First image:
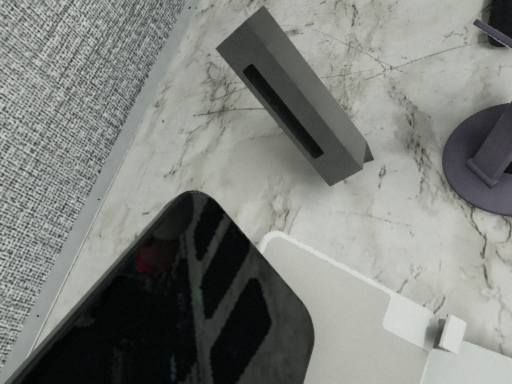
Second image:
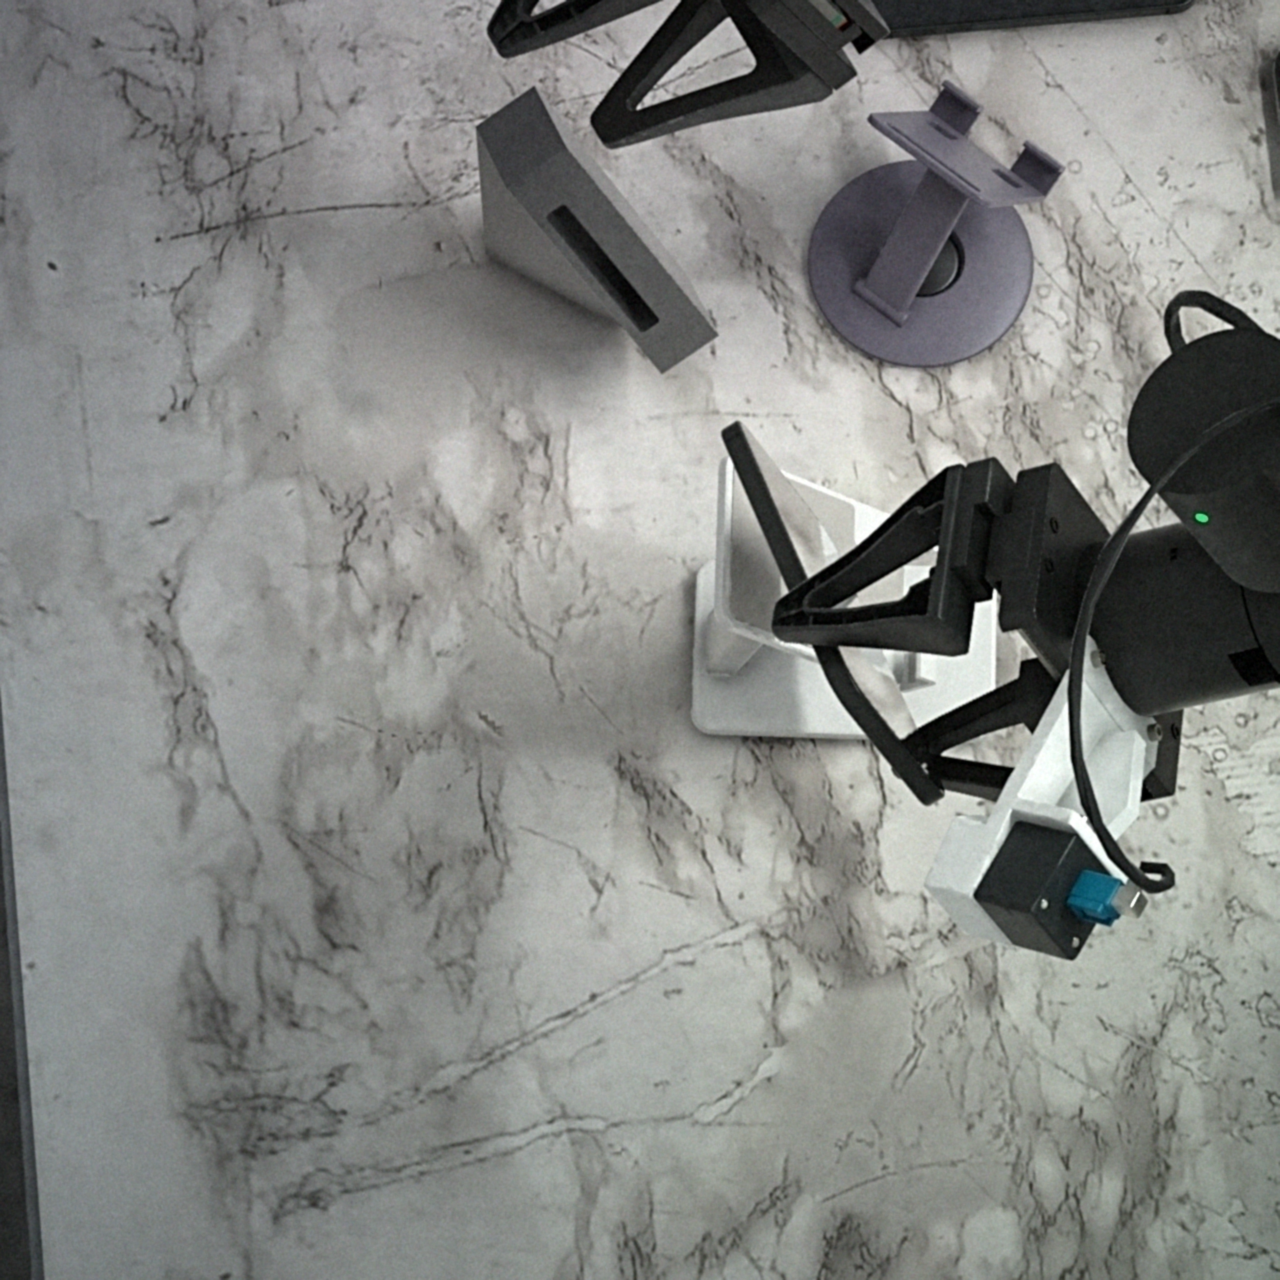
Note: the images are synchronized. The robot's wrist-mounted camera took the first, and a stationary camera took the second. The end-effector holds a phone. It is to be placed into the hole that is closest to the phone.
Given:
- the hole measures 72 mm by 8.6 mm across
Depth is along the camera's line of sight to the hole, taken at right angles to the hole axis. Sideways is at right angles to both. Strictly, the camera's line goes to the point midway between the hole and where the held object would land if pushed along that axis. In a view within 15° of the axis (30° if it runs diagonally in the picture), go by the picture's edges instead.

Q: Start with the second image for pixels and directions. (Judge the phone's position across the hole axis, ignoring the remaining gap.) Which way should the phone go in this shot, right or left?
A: It should go left.
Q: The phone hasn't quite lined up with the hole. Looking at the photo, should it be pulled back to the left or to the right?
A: It should be pulled back to the left.
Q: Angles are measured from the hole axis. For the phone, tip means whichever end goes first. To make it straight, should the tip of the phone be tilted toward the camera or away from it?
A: The tip should be tilted 3° toward the camera.
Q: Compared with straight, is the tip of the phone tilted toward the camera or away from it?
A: The tip is tilted 3° away from the camera.
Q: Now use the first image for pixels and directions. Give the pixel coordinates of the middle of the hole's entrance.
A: [284, 113]
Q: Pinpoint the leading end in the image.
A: [255, 256]
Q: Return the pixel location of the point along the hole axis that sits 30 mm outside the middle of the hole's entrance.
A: [273, 136]
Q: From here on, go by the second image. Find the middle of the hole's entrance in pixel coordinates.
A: [603, 269]
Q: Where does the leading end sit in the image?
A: [771, 476]
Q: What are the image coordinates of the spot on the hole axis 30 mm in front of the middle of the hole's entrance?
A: [629, 319]
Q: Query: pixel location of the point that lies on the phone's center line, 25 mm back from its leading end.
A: [791, 520]
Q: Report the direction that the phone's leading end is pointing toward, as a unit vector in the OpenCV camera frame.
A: [-0.24, -0.63, 0.74]
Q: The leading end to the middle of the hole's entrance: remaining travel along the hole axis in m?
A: 0.1304 m
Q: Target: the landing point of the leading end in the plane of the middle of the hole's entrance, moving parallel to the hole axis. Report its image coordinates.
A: [652, 252]
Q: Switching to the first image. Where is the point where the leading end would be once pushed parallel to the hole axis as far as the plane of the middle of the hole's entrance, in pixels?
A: [313, 106]
